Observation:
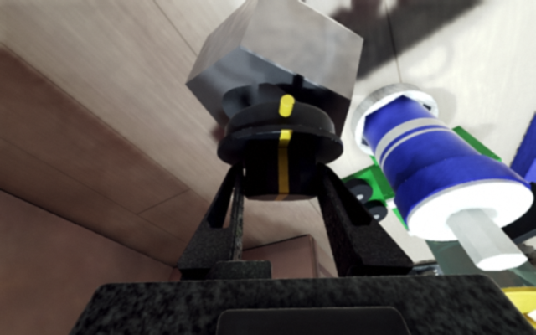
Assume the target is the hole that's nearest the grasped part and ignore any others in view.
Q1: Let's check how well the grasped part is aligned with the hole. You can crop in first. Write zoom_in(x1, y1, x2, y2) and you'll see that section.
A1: zoom_in(160, 0, 450, 290)
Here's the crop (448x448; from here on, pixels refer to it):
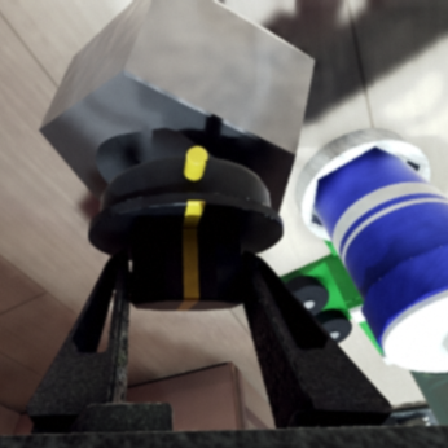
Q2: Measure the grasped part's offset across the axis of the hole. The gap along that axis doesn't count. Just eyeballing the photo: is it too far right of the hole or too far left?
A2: It's too far right.
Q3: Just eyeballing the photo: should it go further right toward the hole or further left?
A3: It should go further left.
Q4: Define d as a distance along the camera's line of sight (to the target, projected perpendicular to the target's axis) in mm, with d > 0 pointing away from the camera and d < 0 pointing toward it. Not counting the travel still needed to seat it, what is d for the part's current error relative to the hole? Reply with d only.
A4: -28.1
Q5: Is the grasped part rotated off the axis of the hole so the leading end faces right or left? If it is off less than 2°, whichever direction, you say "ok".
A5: left
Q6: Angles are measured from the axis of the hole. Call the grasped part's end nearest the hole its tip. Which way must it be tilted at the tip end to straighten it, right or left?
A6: right
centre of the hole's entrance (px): [167, 185]
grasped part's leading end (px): [183, 199]
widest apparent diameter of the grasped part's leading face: 161 px
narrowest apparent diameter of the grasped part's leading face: 73 px
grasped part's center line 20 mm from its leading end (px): [184, 244]
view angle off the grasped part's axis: 64.5°
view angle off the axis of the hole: 62.0°
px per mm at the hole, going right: 1.9
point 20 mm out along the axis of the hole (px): [156, 218]
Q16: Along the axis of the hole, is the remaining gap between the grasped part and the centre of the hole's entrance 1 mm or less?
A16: no
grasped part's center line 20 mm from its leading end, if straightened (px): [171, 241]
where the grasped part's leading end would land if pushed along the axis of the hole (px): [194, 162]
